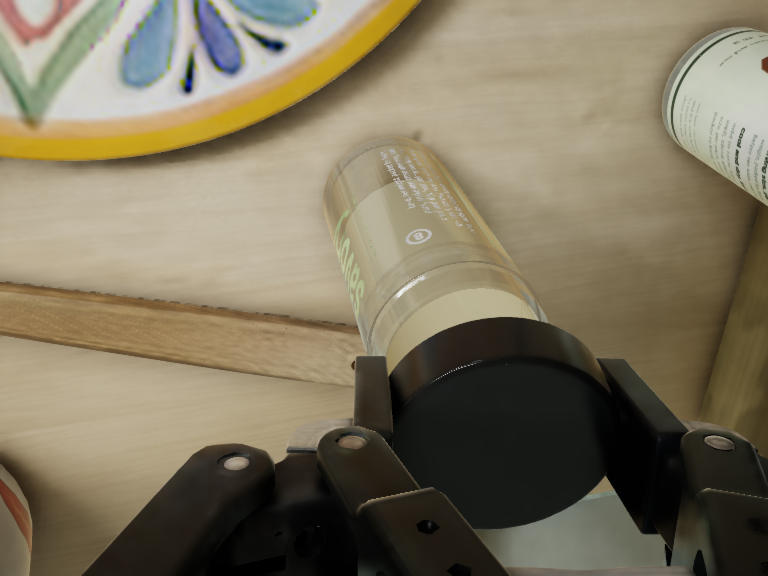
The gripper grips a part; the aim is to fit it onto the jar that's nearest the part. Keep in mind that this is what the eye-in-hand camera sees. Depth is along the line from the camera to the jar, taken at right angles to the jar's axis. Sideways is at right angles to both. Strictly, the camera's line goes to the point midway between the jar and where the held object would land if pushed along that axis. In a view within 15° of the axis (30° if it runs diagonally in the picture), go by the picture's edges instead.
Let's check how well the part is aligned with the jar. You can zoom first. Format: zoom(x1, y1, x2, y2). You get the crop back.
zoom(300, 186, 690, 576)
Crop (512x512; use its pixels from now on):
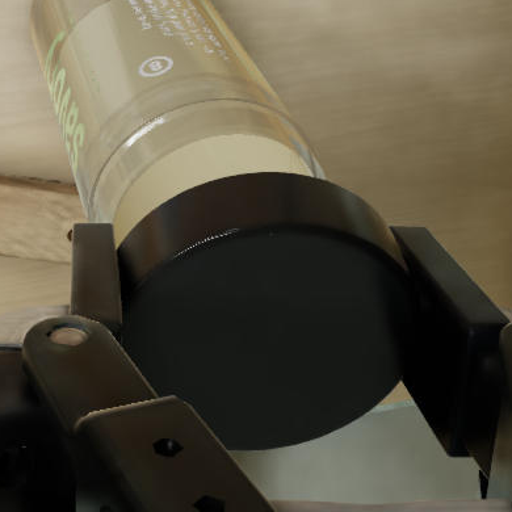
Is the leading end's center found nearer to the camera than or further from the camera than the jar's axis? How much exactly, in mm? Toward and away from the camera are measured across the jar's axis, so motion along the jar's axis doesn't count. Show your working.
Leading end at (251, 292), jar at (217, 226)
Gap along the axis ≈ 23.3 mm
Pushed straight on, it lands at (211, 211)
Its miss has a component of 15.6 px nearer to the camera
Scale that way ≈ 3.99 px/mm
Offset = 15.6 / 3.99 = 3.9 mm
=> nearer, 3.9 mm
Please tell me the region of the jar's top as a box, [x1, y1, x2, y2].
[102, 125, 330, 315]
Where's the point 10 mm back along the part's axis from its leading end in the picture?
(262, 335)
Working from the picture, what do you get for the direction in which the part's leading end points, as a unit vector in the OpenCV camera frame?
[-0.05, -0.54, 0.84]
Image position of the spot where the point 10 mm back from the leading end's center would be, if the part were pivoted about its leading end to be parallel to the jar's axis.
(271, 333)
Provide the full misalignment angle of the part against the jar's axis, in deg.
9 deg
